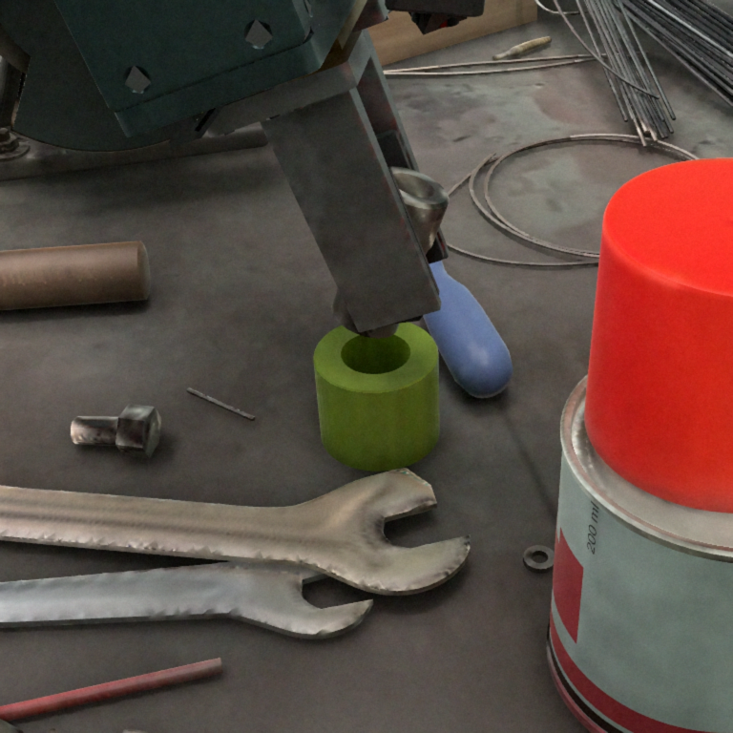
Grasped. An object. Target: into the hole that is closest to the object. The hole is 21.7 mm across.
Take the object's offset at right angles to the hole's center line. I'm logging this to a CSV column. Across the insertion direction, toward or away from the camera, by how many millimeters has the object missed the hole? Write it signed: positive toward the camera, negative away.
9.2
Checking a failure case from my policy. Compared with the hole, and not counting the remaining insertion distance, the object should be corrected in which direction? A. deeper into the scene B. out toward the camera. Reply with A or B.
A
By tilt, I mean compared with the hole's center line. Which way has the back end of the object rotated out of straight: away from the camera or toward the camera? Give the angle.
Away from the camera, 2°
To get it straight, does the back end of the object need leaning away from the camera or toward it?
Toward the camera
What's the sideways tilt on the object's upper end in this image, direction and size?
Right, 21°
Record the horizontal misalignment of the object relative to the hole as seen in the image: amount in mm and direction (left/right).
2.7 mm left
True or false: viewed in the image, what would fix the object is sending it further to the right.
True
